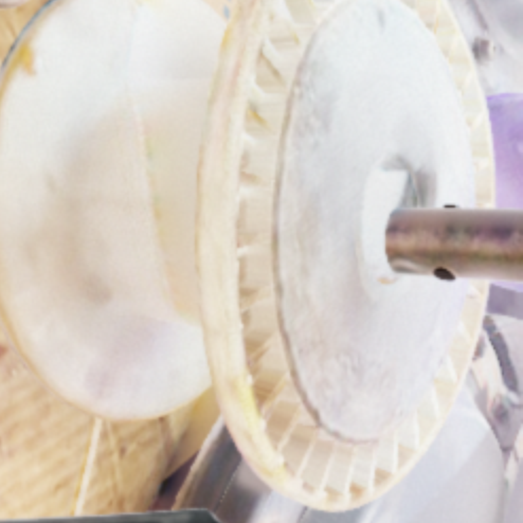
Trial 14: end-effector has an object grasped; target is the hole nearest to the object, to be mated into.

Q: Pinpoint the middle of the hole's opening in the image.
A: (391, 221)
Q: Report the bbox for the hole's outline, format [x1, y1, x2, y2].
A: [362, 156, 418, 285]
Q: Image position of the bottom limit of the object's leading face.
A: (396, 274)
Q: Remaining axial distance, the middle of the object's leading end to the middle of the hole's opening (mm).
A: 3.5 mm
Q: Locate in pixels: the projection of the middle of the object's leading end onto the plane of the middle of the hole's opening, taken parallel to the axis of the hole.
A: (385, 239)
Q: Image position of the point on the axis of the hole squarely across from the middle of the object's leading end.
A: (403, 222)
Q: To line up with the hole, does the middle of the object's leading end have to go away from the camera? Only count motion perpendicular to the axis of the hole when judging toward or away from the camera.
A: yes
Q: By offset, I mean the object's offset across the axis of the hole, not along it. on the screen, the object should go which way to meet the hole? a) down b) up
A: b
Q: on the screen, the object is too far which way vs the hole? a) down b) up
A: a
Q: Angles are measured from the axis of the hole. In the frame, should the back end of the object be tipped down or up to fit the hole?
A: down
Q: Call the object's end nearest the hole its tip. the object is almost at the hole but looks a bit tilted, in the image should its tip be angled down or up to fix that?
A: its tip should be angled up.
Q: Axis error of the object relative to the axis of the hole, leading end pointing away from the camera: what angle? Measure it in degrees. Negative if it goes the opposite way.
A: -2
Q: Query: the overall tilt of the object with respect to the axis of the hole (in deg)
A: 5°
